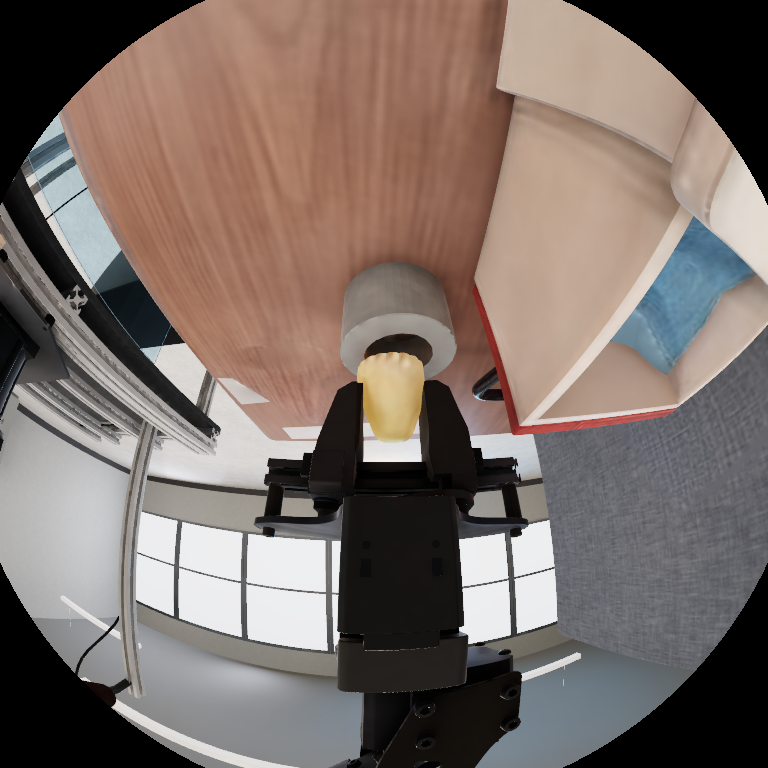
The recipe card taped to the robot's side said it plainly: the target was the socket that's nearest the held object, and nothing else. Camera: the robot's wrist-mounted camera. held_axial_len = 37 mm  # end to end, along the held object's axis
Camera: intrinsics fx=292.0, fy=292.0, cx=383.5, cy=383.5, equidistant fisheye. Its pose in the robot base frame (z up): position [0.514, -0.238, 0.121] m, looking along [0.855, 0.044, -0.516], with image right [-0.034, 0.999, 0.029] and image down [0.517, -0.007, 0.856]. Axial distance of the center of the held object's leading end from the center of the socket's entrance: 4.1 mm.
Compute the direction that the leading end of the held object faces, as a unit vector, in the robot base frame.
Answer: [-0.10, 0.01, -0.99]
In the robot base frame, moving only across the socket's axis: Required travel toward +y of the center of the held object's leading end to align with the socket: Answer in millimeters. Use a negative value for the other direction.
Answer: 3.8
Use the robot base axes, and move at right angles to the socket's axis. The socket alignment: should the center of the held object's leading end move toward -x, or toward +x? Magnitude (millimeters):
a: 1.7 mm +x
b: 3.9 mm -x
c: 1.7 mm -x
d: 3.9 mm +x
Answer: b
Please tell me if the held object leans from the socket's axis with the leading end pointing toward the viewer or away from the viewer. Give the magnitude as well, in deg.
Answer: 6° toward
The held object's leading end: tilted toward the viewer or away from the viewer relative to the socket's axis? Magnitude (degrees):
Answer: 6° toward
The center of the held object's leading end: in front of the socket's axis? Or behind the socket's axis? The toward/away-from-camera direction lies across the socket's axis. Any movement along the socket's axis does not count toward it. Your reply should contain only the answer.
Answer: behind
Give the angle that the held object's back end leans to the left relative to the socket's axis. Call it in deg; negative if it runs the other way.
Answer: 1
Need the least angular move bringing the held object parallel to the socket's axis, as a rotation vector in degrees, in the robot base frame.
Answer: [-1, -6, 0]
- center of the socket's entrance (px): (398, 355)
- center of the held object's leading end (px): (390, 367)
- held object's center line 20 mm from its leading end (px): (391, 405)
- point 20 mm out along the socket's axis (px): (401, 391)
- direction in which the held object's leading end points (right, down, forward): [-0.01, -0.90, 0.43]
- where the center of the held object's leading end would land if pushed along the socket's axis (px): (390, 360)
